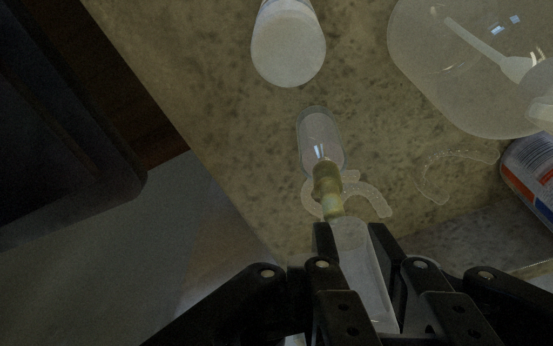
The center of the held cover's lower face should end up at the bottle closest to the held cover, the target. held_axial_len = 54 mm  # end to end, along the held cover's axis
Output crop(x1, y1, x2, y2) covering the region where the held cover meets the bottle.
crop(260, 130, 460, 330)
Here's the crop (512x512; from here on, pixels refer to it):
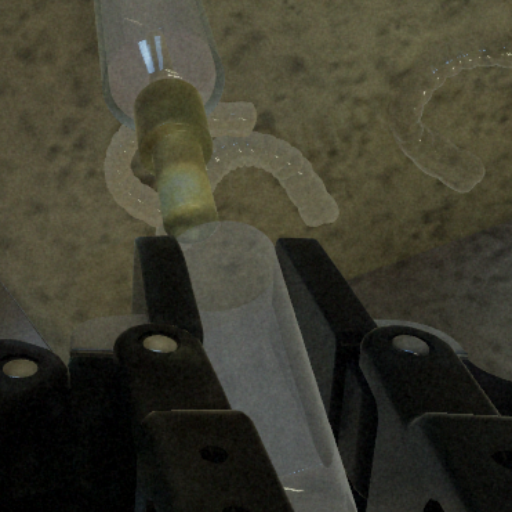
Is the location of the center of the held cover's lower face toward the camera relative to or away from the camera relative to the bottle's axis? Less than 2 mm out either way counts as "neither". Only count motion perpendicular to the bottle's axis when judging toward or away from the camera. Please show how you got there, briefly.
Leading end at [218, 267], bottle at [191, 225]
Gap along the axis ≈ 31.4 mm
Pushed straight on, it lands at [196, 166]
Its miss has a component of 57.1 px toward the camera
Scale that way ≈ 3.7 px/mm
Offset = 57.1 / 3.7 = 15.4 mm
Answer: Toward
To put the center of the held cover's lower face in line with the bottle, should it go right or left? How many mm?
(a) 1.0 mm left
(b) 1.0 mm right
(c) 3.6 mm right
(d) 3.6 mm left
d
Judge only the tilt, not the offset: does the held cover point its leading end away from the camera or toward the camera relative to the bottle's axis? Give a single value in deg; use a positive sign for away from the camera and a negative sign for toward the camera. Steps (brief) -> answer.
If it were straight, the held cover would be seen about 42° from end-on
It's seen about 40° from end-on
Its back end leans 42 - 40 = 2° toward the camera, so its leading end points away from the camera
Answer: 2
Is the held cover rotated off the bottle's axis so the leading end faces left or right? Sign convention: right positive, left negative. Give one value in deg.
-1
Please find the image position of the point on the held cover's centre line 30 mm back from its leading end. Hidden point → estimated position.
[249, 393]
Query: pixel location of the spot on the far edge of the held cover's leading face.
[227, 310]
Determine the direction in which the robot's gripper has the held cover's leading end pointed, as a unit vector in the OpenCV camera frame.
[0.01, -0.50, 0.87]
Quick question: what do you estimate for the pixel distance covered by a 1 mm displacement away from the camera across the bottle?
3.6
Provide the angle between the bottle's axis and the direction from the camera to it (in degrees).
40 degrees
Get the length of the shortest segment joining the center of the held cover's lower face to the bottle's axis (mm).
15.8 mm
